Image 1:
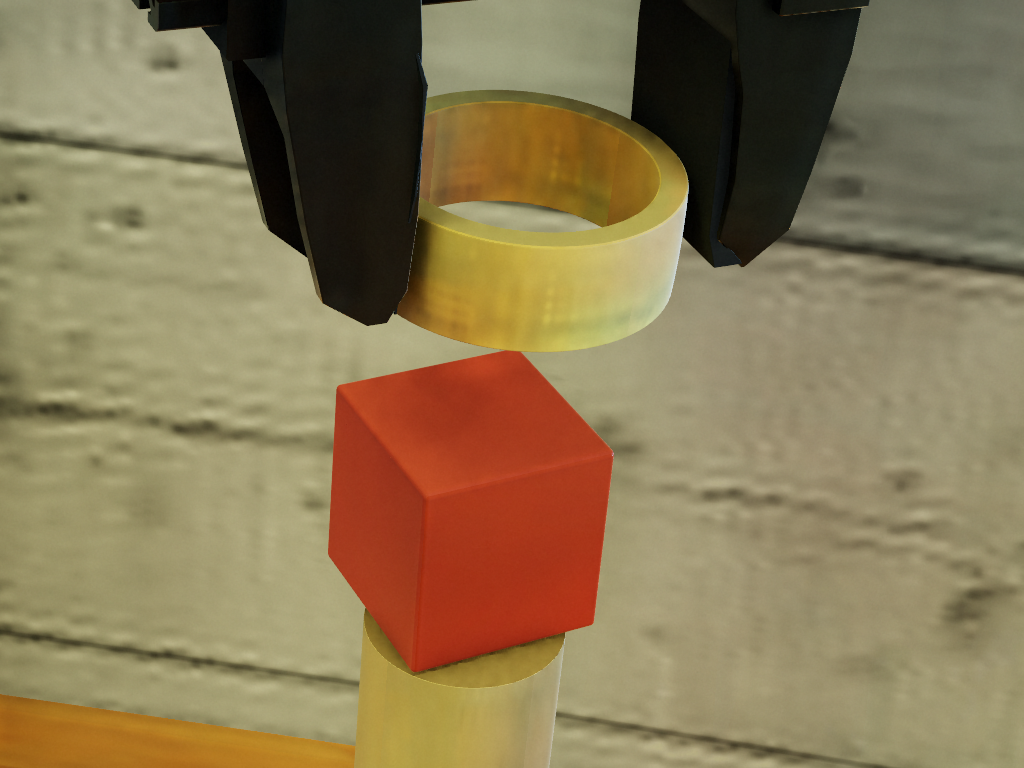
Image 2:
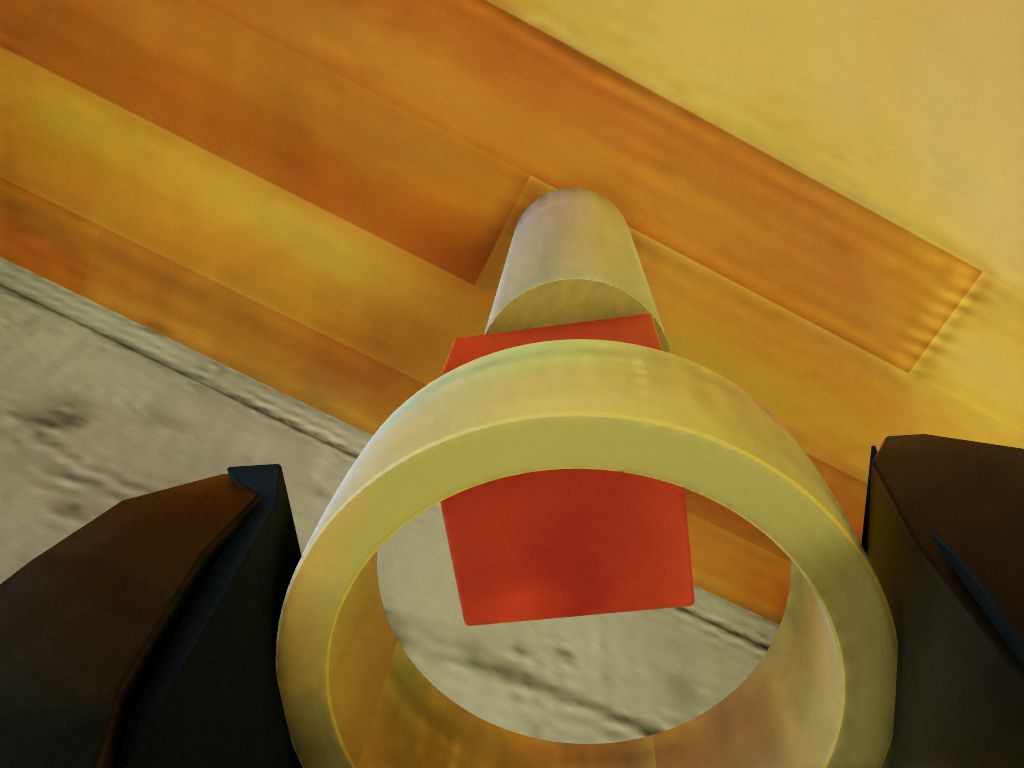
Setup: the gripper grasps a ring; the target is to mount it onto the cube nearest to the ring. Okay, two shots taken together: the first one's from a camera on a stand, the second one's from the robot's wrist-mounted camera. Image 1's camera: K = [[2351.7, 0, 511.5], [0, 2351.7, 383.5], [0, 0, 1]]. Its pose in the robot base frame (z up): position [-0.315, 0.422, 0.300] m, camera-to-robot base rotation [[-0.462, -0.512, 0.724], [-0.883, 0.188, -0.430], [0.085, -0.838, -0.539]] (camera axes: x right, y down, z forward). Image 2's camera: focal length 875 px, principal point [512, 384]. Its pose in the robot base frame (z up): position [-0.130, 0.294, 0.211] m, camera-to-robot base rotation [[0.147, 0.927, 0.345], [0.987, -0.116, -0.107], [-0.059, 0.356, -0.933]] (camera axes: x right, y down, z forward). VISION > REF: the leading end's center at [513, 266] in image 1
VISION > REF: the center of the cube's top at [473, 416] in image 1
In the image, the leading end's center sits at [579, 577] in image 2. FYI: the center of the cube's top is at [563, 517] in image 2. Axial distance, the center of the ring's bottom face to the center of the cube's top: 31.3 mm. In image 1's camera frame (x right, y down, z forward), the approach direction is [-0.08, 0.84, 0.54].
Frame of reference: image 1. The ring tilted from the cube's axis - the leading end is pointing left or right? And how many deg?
Left, 1.2 degrees
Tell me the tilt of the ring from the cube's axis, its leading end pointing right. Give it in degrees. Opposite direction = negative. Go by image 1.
-1.2
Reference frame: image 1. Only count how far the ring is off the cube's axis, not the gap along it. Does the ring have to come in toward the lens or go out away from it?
out
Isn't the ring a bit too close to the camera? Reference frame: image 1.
Yes
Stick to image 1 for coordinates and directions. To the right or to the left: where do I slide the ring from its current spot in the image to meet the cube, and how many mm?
To the left, 3.4 mm
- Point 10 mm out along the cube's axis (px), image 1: [479, 355]
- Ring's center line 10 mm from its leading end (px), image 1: [522, 197]
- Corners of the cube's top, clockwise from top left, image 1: [333, 382], [518, 344], [617, 451], [424, 496]
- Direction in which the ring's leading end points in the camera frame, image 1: [-0.11, 0.83, 0.55]
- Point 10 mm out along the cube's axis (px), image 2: [563, 563]
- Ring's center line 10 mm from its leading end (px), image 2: [579, 655]
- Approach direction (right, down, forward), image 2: [0.06, -0.36, 0.93]
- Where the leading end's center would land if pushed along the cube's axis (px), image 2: [576, 424]
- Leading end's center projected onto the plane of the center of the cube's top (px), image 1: [494, 467]
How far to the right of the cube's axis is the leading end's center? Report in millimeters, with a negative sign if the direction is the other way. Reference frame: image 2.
1.5
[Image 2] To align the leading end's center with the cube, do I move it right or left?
Left
